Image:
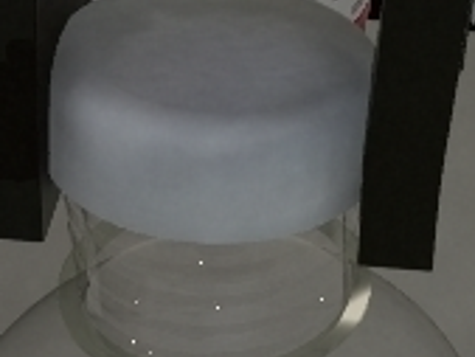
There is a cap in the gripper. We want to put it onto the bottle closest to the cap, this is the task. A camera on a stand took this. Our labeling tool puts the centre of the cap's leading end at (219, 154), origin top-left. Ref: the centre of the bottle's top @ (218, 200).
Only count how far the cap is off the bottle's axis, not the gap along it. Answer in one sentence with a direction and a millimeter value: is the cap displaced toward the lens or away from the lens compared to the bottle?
It is displaced 2 mm away from the lens.
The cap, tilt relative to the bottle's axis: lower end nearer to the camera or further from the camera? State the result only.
Nearer
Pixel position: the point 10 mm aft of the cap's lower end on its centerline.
(223, 61)
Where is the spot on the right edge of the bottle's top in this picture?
(347, 196)
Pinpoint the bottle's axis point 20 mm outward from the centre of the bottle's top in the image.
(214, 25)
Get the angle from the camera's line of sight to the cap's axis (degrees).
56°
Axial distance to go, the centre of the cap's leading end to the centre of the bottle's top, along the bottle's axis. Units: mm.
4 mm
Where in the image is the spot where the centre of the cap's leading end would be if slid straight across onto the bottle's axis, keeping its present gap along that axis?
(217, 169)
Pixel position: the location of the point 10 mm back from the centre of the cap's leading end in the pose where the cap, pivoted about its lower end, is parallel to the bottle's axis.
(217, 68)
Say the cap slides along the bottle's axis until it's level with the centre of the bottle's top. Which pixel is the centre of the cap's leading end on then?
(220, 185)
